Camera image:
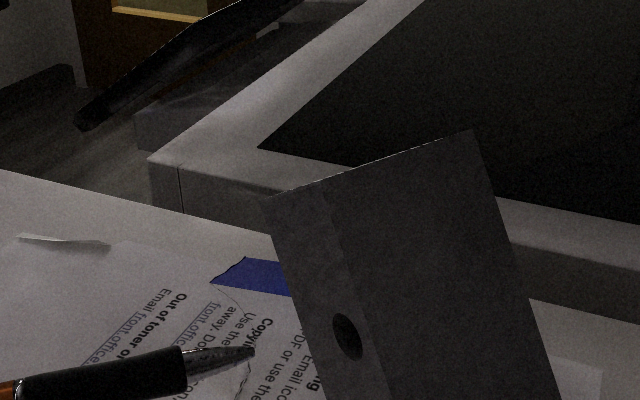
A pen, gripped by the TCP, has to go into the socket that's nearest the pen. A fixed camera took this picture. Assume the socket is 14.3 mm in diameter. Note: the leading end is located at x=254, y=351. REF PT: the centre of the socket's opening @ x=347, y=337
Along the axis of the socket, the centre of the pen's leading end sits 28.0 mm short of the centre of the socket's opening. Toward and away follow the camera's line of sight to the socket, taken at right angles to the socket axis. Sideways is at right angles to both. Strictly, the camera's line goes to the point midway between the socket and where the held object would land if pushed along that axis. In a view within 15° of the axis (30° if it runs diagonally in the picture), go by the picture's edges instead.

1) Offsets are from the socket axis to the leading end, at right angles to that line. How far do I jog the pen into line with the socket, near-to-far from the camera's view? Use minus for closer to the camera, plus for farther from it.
+5.1 mm
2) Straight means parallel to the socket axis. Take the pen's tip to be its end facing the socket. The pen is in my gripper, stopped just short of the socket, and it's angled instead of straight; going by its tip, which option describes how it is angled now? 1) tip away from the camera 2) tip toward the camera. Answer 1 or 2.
2
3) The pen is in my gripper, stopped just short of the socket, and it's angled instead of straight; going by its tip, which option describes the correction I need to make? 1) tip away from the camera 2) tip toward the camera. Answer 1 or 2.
1
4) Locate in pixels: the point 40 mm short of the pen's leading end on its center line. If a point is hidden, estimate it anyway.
x=89, y=389
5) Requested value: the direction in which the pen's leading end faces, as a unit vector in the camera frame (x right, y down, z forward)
[0.94, -0.15, 0.32]
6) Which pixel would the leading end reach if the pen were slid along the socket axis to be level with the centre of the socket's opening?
x=343, y=310
